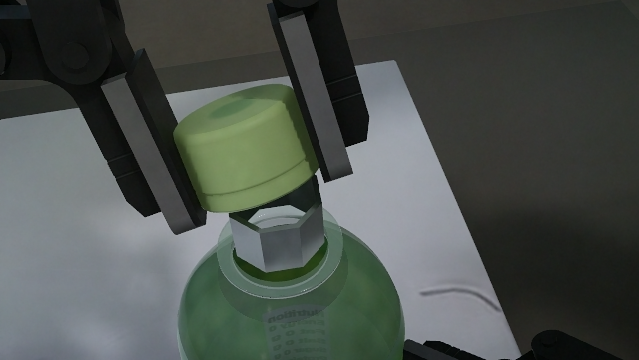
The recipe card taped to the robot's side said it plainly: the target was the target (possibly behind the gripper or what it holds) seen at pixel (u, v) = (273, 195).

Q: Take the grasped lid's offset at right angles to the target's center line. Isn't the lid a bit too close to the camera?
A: Yes
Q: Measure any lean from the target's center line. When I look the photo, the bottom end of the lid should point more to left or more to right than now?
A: left
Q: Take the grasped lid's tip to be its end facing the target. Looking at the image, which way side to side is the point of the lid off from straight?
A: Right
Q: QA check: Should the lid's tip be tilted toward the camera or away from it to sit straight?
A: The tip should be tilted 24° away from the camera.
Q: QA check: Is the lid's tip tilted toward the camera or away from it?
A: The tip is tilted 24° toward the camera.
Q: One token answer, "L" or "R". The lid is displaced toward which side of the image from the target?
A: L
